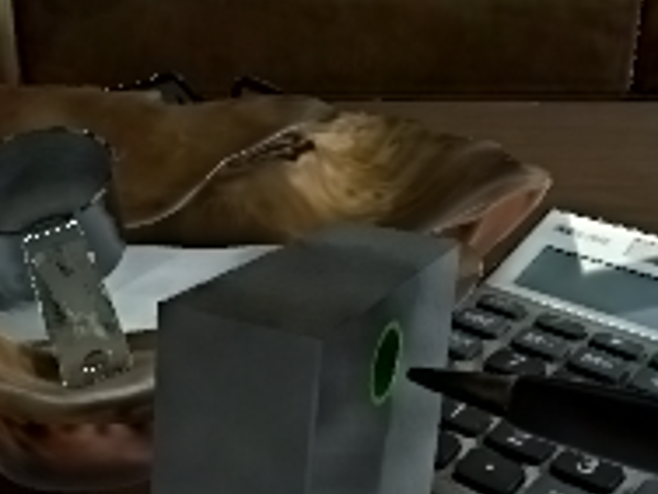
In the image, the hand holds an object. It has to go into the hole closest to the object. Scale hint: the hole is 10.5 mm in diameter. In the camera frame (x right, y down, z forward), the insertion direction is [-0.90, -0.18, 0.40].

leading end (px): (407, 372)
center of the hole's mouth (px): (386, 362)
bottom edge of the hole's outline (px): (378, 398)
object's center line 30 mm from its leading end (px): (609, 424)
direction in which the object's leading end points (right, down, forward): [-0.86, -0.18, 0.48]
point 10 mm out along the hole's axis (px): (452, 377)
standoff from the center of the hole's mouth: 2 mm
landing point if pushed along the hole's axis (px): (394, 369)
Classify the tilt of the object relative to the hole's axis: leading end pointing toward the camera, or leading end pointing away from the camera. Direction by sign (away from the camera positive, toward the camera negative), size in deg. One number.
5
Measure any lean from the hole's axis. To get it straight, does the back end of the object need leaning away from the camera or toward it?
Away from the camera
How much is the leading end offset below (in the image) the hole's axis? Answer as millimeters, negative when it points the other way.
1
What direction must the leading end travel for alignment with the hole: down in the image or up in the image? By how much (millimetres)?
up, 1 mm
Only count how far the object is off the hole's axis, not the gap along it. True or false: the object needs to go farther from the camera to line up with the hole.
False
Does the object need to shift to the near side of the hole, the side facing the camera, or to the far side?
near
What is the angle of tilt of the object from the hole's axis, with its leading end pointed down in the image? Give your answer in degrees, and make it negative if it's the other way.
-1
